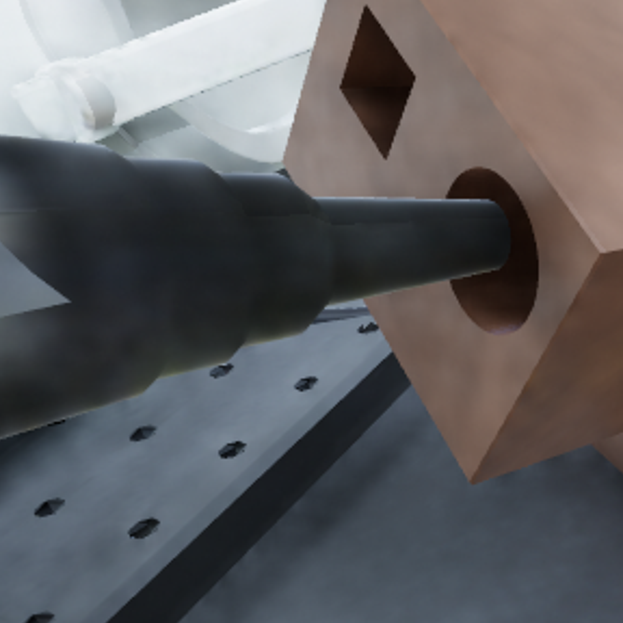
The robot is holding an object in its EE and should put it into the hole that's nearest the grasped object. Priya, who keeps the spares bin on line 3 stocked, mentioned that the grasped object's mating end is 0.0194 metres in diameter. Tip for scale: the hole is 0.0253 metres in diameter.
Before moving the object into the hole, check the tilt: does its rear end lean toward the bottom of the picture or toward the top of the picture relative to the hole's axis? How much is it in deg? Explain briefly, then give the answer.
Leading end at (489, 235)
50 mm back along its center line: (102, 273)
If it were straight, that would be at (103, 296)
The difference has a component of 22.2 px toward the top of the picture
At about 9.24 px/mm, that's 22.2 / 9.24 = 2.4 mm
Its rear end leans asin(2.4 / 50) = 3° that way, so its leading end points toward the bottom of the picture
Answer: 3 degrees up
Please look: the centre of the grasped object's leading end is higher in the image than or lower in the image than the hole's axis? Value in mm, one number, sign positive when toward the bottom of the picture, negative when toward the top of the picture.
-2.4
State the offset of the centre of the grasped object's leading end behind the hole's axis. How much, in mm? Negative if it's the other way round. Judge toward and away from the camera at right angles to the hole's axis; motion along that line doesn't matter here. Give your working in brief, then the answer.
Leading end at (489, 235), hole at (487, 252)
Gap along the axis ≈ 2.9 mm
Pushed straight in, it lands at (506, 232)
Its miss has a component of 22.9 px toward the viewer
Scale that way ≈ 3.81 px/mm
Offset = 22.9 / 3.81 = 6.0 mm
Answer: -6.0
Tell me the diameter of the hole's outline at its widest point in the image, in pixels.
170
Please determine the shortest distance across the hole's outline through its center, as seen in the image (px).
93
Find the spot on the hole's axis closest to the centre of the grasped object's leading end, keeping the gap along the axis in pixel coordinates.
(470, 255)
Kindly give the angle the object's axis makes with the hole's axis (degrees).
3
